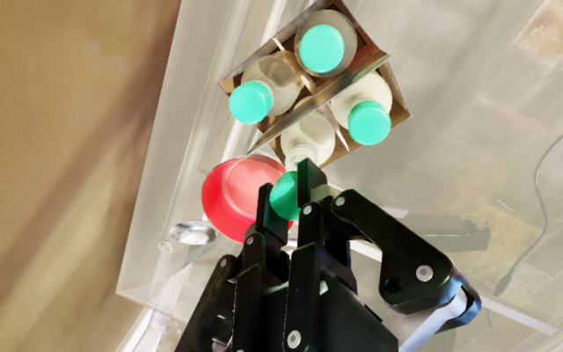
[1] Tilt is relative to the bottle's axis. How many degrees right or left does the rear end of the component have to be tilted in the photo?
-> 4° right.

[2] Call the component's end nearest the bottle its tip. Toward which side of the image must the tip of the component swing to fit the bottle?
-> Left
